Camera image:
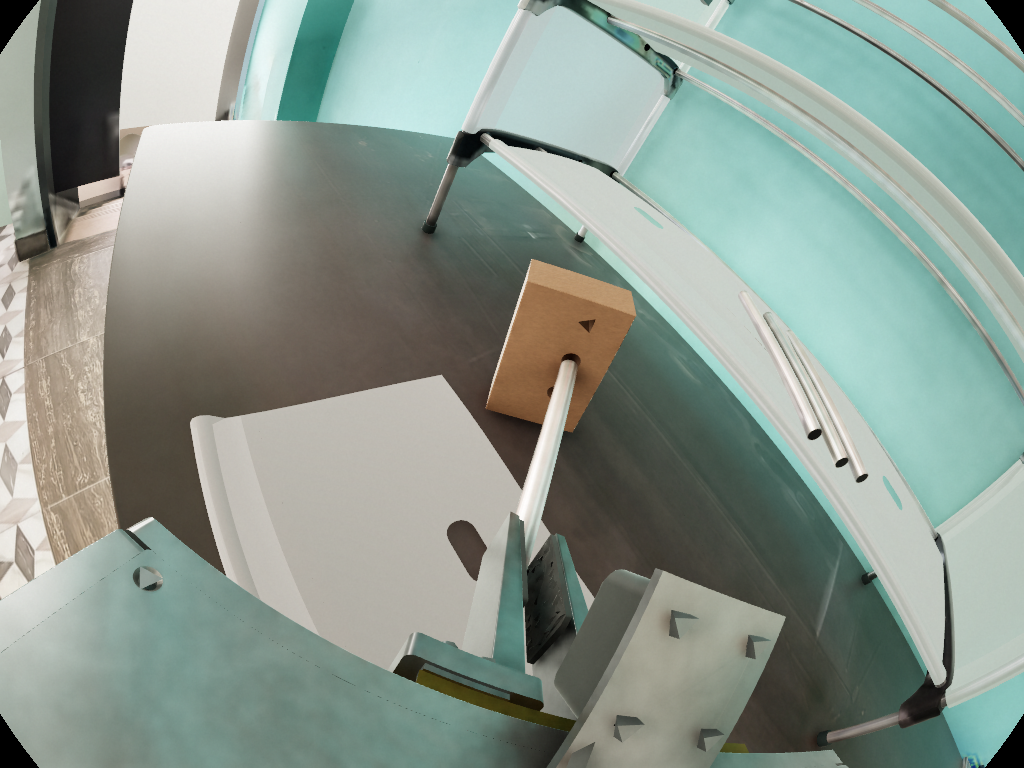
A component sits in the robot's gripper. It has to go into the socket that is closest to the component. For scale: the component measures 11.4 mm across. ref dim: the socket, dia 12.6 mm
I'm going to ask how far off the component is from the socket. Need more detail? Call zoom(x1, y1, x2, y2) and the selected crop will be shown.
zoom(520, 310, 620, 410)
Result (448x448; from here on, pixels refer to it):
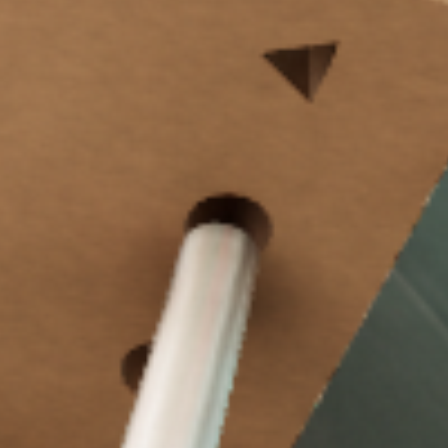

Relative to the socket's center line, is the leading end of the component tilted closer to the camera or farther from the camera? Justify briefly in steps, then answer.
If it were straight, the component would be seen about 39° from end-on
It's seen about 34° from end-on
Its rear end leans 39 - 34 = 5° closer to the camera, so its leading end points farther from the camera
So: Farther

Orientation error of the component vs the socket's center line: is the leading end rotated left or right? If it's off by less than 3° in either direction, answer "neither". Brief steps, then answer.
Leading end at (220, 256)
30 mm back along its center line: (187, 380)
If it were straight, that would be at (214, 400)
The difference has a component of 27.5 px left
At about 7.6 px/mm, that's 27.5 / 7.6 = 3.6 mm
Its rear end leans asin(3.6 / 30) = 7° that way, so its leading end points right
So: Right

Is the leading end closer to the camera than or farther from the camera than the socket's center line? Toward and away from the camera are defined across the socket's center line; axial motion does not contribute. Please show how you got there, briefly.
Leading end at (220, 256), socket at (228, 229)
Gap along the axis ≈ 1.4 mm
Pushed straight in, it lands at (220, 250)
Its miss has a component of 21.5 px farther from the camera
Scale that way ≈ 5.43 px/mm
Offset = 21.5 / 5.43 = 4.0 mm
So: Farther

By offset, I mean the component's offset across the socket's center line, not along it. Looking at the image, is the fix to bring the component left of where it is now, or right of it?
The fix is to bring it right.
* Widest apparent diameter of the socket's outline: 89 px
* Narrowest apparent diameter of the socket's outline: 69 px
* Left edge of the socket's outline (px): (184, 227)
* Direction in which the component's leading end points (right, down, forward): [0.25, -0.57, 0.78]
